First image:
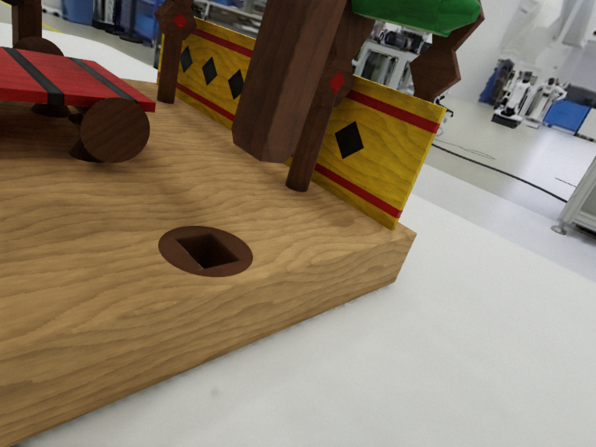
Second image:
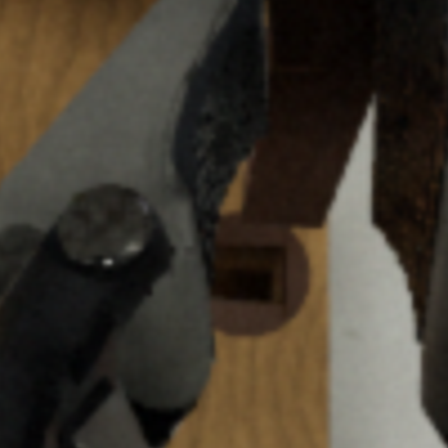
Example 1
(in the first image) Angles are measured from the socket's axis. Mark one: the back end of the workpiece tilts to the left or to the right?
right

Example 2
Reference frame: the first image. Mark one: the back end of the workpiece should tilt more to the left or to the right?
left

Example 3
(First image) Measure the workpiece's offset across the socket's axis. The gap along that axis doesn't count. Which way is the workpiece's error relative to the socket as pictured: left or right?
Right

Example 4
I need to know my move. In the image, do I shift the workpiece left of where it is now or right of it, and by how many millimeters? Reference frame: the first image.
Left of it, 8 mm

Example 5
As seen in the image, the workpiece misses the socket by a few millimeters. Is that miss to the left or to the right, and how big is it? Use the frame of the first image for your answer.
To the right, 8 mm

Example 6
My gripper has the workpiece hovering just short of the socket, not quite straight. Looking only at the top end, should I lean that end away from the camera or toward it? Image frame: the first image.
Toward the camera.
